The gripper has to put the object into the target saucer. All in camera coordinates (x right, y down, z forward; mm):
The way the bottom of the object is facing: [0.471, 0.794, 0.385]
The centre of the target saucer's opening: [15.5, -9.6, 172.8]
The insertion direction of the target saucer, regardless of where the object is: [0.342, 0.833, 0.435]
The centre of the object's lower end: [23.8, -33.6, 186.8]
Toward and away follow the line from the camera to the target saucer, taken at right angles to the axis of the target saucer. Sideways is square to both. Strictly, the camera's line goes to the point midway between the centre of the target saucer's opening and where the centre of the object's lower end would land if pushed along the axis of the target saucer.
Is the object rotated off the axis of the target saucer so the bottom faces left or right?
Right
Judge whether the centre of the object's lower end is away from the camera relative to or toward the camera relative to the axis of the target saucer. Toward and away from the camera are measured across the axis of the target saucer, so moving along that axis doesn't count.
Away
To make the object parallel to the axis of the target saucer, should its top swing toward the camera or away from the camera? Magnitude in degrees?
2° toward
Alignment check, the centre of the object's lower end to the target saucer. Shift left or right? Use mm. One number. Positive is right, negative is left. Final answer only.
-13.3
